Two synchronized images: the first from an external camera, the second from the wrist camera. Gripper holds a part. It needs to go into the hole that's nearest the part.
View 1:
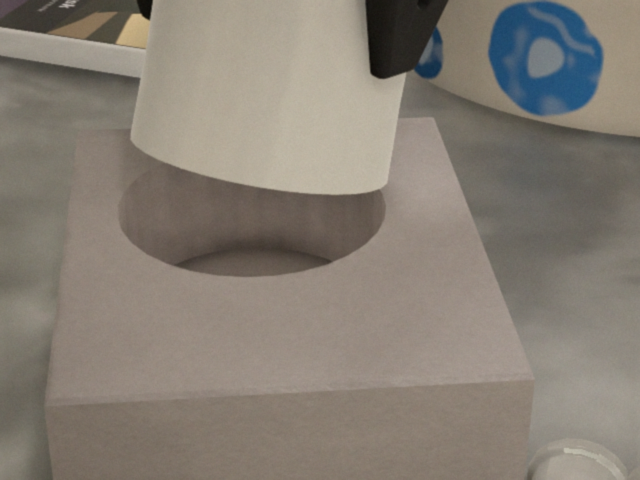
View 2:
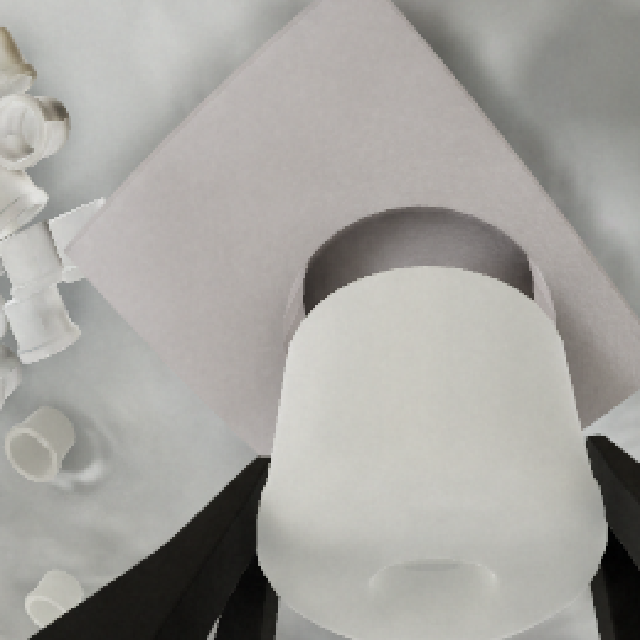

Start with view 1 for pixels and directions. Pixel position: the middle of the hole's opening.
(252, 205)

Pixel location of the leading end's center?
(259, 156)

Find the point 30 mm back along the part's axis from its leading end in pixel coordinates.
(283, 22)

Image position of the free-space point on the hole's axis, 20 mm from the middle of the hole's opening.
(250, 124)

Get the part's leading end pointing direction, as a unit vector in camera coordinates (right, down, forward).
[-0.18, 0.95, 0.26]

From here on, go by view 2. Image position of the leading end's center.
(426, 382)

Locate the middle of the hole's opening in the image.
(420, 342)

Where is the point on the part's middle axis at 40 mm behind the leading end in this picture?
(431, 551)

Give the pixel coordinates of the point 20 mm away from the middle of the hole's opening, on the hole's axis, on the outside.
(421, 383)

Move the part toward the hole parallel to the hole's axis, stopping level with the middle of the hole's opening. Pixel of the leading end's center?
(425, 363)

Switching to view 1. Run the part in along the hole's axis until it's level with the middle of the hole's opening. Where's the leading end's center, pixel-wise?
(260, 195)

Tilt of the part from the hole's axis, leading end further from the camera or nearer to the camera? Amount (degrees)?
Nearer, 15 degrees

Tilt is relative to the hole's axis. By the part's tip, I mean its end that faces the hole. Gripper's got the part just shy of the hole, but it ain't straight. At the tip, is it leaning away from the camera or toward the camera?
Toward

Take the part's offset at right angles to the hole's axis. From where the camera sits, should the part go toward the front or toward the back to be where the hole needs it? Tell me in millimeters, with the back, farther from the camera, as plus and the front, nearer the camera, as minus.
-5 mm
